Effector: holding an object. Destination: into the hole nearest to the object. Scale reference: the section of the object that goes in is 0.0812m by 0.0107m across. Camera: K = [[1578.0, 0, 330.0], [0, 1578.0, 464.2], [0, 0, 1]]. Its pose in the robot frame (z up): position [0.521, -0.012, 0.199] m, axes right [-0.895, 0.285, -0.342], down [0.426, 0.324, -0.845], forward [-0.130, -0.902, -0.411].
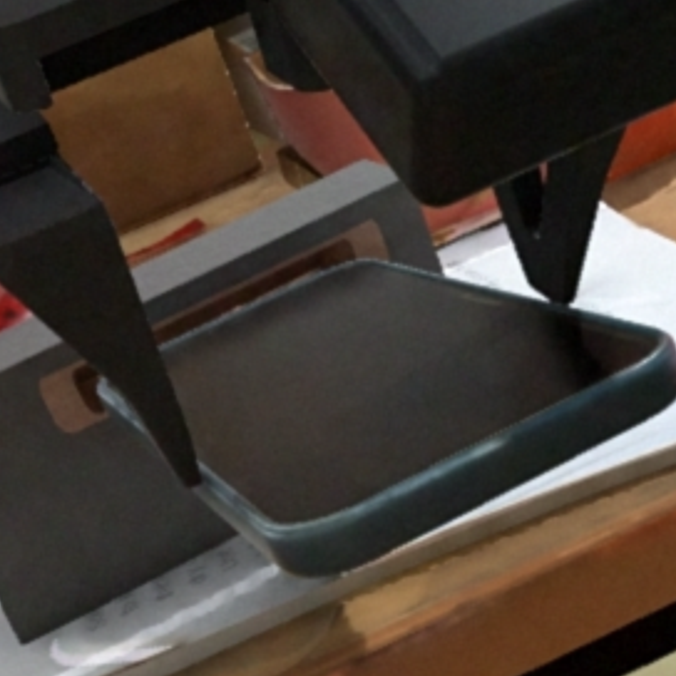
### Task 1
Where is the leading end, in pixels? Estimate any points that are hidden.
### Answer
(231,332)
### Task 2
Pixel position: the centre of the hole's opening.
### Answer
(221,326)
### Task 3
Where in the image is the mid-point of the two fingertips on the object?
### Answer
(373,382)
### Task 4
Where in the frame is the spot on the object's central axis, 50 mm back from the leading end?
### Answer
(288,359)
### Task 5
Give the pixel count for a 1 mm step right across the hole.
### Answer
3.6
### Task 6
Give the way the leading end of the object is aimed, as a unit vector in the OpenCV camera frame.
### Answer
[-0.33, -0.20, 0.92]
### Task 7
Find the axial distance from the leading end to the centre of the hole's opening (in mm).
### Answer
8.6 mm
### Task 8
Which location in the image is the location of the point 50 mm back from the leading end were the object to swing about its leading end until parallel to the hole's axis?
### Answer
(296,376)
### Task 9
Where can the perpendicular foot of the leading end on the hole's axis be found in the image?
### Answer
(231,333)
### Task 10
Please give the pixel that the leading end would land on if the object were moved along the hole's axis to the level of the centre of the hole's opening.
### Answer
(221,325)
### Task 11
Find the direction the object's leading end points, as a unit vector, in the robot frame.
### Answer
[0.09, -0.99, -0.09]
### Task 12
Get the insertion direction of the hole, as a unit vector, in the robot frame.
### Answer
[0.09, -1.00, 0.00]
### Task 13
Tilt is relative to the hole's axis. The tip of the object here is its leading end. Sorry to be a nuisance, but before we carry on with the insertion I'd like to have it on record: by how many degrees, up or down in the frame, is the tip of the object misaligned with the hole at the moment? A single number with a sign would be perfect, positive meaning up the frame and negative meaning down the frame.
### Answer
-5.1°
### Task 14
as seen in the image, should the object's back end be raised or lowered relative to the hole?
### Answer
it should be lowered.
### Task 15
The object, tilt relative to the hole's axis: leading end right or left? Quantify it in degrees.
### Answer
Right, 1.9 deg
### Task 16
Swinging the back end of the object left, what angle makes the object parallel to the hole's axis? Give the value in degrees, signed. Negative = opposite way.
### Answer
-1.9
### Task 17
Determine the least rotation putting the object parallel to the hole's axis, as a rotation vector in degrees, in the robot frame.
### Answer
[-5, 0, 0]
